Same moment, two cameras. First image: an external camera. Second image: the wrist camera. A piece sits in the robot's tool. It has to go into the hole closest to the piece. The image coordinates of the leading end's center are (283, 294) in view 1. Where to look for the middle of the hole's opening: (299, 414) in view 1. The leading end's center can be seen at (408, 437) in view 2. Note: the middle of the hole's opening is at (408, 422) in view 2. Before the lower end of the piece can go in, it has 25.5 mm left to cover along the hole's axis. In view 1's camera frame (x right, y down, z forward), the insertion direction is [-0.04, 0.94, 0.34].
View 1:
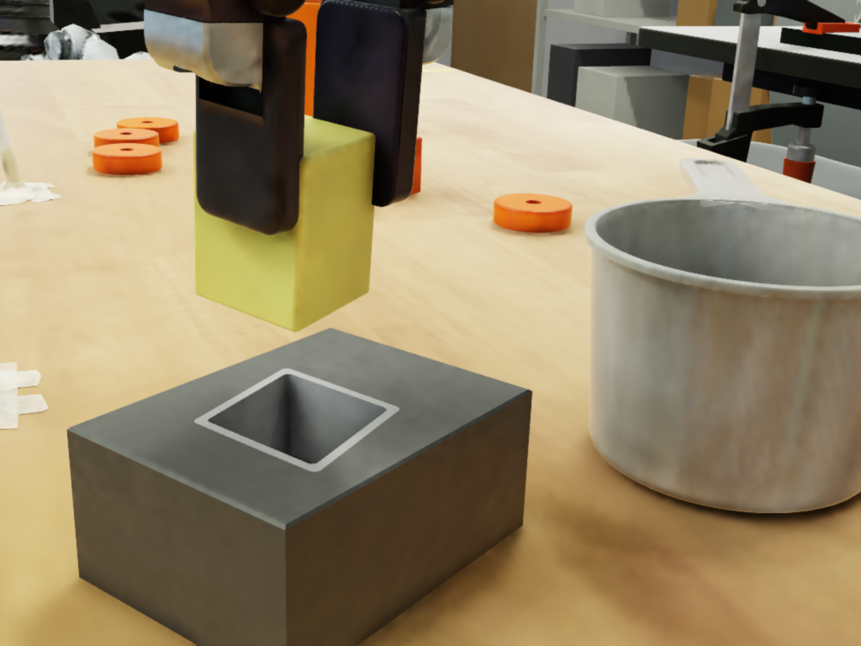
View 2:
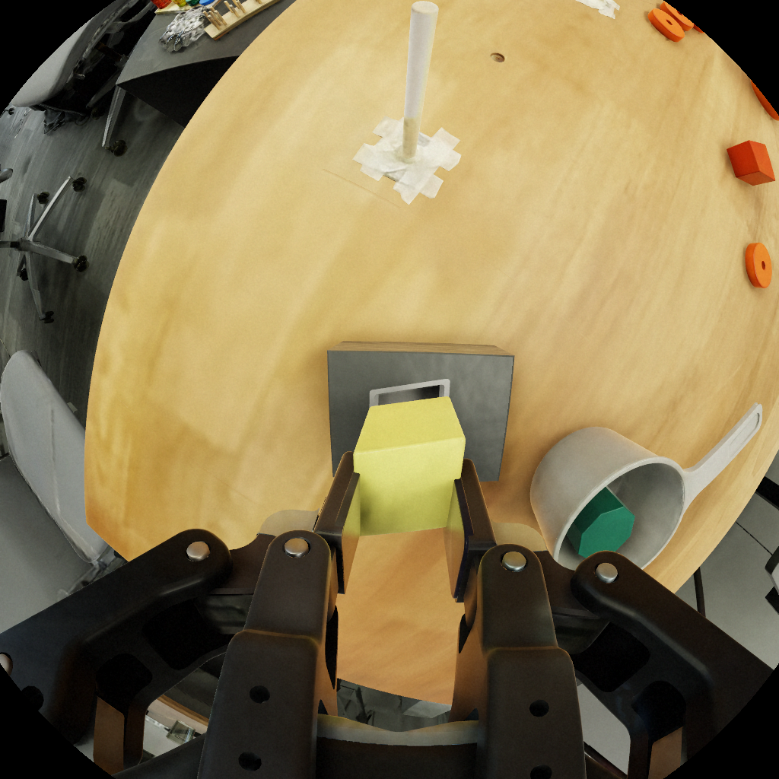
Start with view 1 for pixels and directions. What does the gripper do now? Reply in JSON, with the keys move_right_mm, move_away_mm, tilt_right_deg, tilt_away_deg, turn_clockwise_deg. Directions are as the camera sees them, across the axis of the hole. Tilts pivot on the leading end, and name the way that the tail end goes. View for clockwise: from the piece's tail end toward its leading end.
{"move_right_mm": 2.9, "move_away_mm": -2.8, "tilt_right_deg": -2, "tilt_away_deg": 2, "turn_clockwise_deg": 0}
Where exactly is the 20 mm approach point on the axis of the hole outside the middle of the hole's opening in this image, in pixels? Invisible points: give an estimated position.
(298, 324)
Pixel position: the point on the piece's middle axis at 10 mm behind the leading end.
(285, 247)
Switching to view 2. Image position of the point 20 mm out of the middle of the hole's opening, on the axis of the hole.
(408, 441)
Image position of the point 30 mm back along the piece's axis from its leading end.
(407, 485)
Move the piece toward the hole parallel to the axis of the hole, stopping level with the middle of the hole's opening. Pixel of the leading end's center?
(408, 414)
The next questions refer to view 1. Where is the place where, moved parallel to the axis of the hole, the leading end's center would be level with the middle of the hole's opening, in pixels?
(285, 409)
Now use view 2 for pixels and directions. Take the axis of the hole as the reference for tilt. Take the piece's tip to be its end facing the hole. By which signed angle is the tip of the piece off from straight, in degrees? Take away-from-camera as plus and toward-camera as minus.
-3°
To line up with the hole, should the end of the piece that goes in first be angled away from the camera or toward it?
away
